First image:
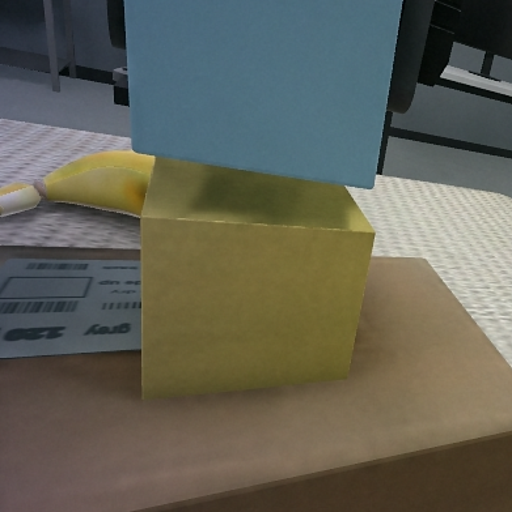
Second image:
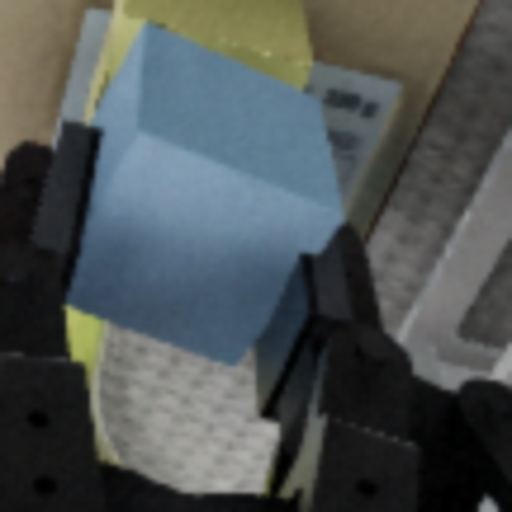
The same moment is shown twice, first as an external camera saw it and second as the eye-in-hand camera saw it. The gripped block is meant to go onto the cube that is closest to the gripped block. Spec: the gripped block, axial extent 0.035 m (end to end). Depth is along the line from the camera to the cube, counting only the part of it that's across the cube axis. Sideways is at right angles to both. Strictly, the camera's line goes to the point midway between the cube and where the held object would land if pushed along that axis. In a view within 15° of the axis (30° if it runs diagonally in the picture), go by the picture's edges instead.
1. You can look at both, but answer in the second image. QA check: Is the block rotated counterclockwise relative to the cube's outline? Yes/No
No
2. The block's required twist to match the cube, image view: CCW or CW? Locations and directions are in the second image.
CCW
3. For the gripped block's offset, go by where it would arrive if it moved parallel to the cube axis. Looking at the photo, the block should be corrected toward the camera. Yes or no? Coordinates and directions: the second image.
No
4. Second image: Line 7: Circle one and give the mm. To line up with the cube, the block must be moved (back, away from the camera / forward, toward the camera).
Back, away from the camera, 2.2 mm
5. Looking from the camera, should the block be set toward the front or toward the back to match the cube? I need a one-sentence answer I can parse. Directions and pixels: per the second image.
It should be set toward the back.
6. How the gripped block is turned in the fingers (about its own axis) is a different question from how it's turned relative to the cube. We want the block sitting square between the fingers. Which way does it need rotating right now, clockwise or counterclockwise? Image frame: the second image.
It needs rotating counterclockwise, by 11°.
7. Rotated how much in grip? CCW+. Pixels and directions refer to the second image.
-11°
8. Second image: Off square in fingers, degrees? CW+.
+11°
